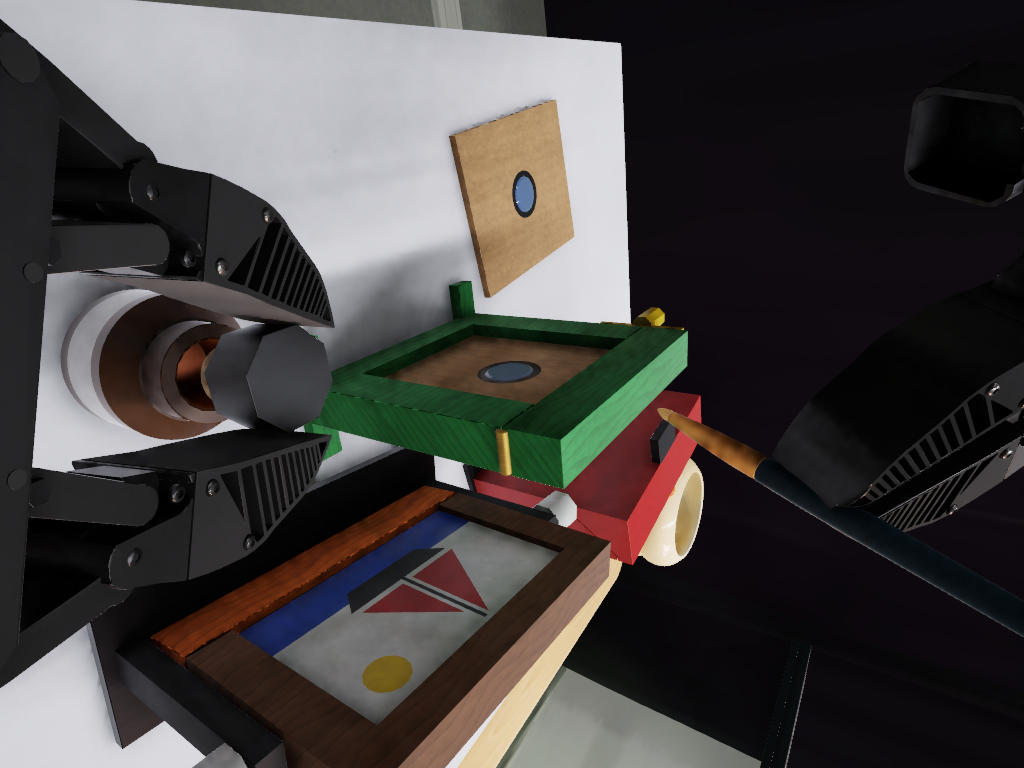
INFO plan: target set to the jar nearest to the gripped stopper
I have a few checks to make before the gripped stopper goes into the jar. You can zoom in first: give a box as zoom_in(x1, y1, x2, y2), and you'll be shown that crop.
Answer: zoom_in(150, 300, 340, 490)
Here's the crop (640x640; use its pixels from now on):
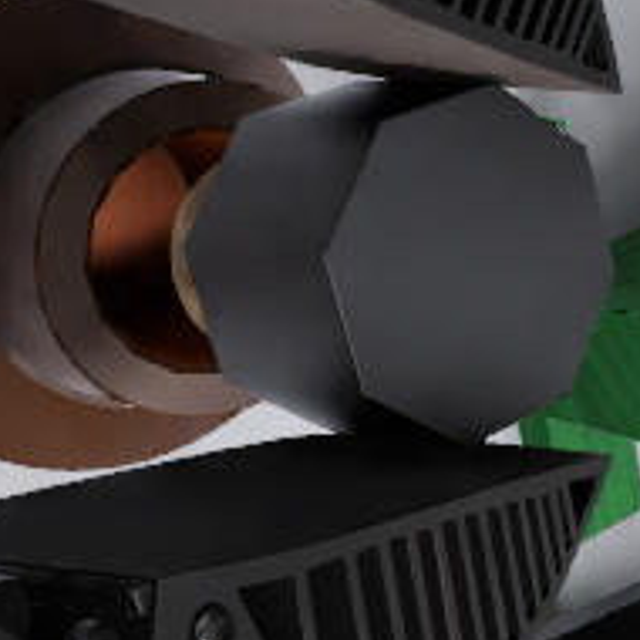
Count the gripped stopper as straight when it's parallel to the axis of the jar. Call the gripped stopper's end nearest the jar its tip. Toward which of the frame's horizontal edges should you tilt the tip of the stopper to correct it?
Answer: Toward the top edge
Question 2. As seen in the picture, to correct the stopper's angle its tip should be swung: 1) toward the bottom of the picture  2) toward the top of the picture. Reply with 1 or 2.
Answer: 2
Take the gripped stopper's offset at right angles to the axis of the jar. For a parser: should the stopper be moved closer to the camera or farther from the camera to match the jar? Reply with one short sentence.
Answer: It should be moved farther from the camera.
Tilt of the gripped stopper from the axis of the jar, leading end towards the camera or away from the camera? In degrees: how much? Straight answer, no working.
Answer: 4° towards
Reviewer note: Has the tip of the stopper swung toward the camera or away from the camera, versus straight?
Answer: The tip has swung 4° toward the camera.
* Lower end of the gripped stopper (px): (264, 252)
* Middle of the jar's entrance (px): (215, 249)
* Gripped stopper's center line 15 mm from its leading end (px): (373, 258)
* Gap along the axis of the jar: 14 mm
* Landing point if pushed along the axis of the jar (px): (185, 235)
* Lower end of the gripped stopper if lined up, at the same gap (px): (294, 267)
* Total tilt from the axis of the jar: 7°
